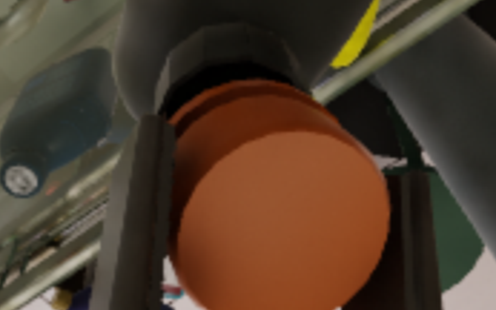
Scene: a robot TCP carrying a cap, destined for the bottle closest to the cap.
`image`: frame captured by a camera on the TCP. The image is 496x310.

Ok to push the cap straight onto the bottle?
Not yet. Swing the cap's tail end 11° left and 7° to the far side, pivoting on its leading end. Shift the cap 1 mm left and 3 mm to the near side. Then guide it straight on.
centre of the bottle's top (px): [236, 135]
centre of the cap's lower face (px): [248, 183]
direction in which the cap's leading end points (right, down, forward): [-0.22, -0.40, 0.89]
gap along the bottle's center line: 17 mm
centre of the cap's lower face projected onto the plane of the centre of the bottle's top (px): [242, 147]
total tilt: 13°
